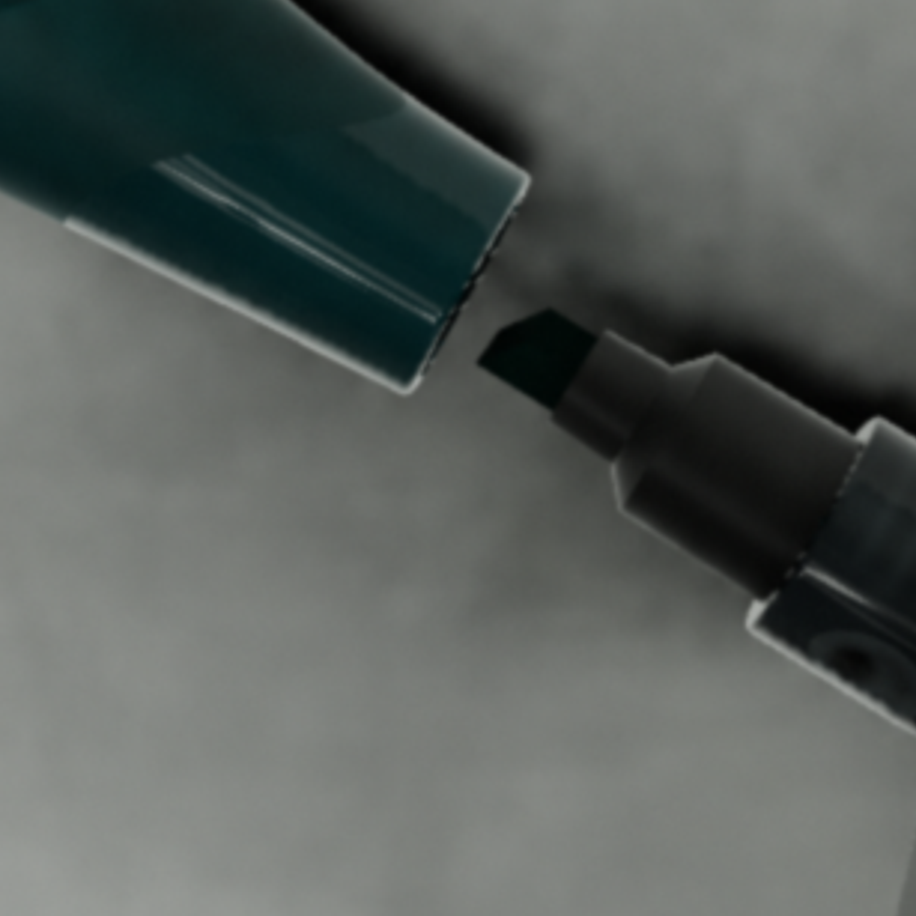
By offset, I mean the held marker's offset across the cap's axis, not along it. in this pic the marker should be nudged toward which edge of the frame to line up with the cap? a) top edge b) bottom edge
a

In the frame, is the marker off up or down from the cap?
down

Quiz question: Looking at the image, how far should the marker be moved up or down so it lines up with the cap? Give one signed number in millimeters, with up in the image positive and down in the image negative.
+1.9 mm

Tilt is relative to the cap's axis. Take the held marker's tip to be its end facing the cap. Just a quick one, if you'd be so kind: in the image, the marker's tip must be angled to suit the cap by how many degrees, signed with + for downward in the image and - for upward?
+3°

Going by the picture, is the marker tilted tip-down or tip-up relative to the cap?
tip-up

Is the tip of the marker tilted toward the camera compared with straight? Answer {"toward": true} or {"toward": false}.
{"toward": false}

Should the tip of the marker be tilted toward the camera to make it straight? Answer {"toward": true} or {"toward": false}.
{"toward": true}
